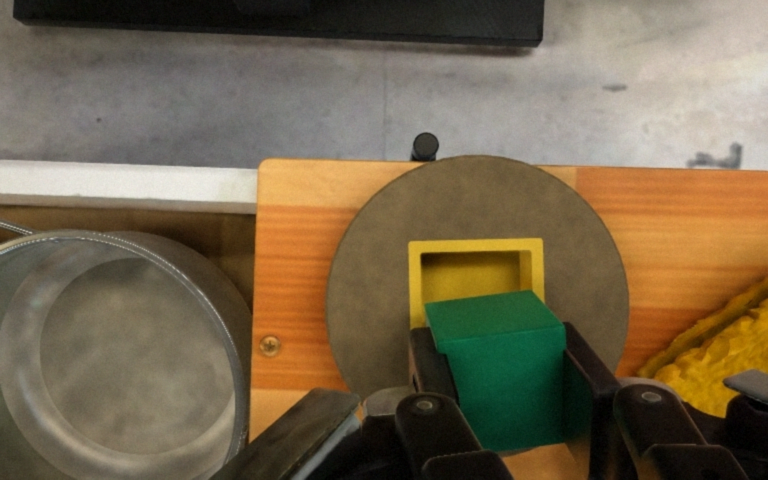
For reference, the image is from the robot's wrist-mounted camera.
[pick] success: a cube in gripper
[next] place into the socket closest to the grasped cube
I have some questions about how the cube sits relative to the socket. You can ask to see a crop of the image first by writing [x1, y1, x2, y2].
[300, 170, 610, 480]
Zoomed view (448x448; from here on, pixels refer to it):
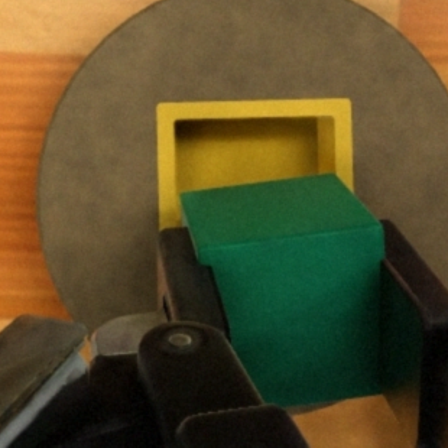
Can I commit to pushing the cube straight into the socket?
No. Swing the cube's tail end 2.8° left and 13.1° toward the top of the picture, pivoting on its leading end. Roll it 5.7° clockwise, as seen from its tail end. Shift the cube 10.0 mm toward the top of the picture. Then guide it straight in.
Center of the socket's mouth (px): (256, 197)
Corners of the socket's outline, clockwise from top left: (173, 119), (334, 115), (338, 276), (177, 280)
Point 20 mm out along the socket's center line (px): (271, 207)
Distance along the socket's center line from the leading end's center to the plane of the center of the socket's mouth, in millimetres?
Unclear from nearly end-on: roughly 0 to 19 mm. A side view would help.
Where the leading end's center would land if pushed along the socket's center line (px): (256, 248)
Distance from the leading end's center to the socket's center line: 10.0 mm
